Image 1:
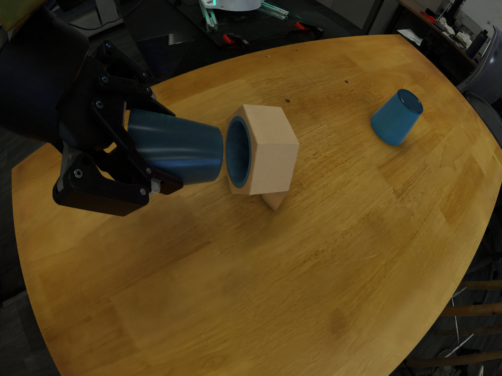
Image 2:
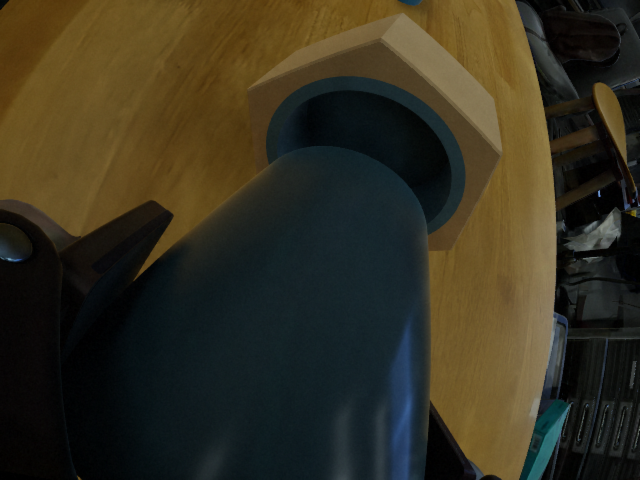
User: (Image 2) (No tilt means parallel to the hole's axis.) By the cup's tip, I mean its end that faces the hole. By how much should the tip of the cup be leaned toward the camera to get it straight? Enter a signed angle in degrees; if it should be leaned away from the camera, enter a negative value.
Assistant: 6°

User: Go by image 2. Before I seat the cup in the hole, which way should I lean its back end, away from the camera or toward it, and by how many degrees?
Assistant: Away from the camera, by 6 degrees.

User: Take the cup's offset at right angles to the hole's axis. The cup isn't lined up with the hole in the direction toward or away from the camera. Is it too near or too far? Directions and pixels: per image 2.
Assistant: Too far

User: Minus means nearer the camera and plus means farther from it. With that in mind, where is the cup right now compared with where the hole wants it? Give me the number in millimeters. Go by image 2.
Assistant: +1 mm
